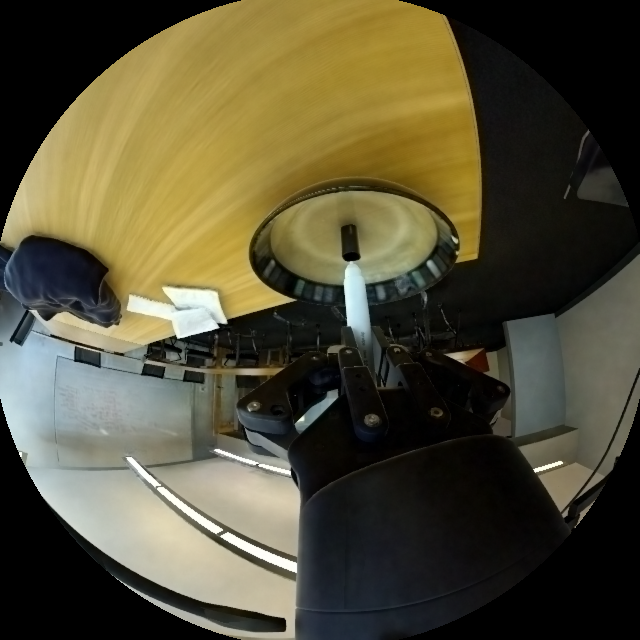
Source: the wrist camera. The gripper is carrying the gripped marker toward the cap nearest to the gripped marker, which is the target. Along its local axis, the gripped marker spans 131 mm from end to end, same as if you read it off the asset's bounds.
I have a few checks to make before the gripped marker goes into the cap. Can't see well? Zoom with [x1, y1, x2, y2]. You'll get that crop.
[310, 230, 410, 330]
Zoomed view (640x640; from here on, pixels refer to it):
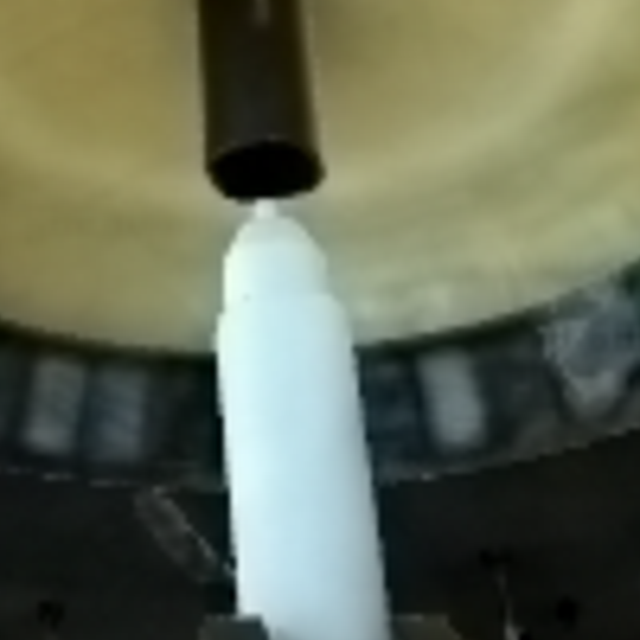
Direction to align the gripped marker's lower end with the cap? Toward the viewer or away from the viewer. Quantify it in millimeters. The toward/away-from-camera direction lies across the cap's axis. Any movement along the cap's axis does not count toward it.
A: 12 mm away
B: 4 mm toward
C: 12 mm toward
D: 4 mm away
D
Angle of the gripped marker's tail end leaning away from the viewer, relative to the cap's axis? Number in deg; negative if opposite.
-12
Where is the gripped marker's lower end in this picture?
[264, 203]
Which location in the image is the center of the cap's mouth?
[264, 171]
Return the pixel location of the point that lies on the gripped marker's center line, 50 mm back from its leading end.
[299, 486]
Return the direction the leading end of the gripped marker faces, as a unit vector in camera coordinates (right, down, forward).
[-0.01, -0.87, 0.49]
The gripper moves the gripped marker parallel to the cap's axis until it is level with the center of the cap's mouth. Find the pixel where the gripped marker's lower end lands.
[261, 156]
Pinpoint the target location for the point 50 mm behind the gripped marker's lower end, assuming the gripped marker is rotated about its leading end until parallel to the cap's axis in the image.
[285, 521]
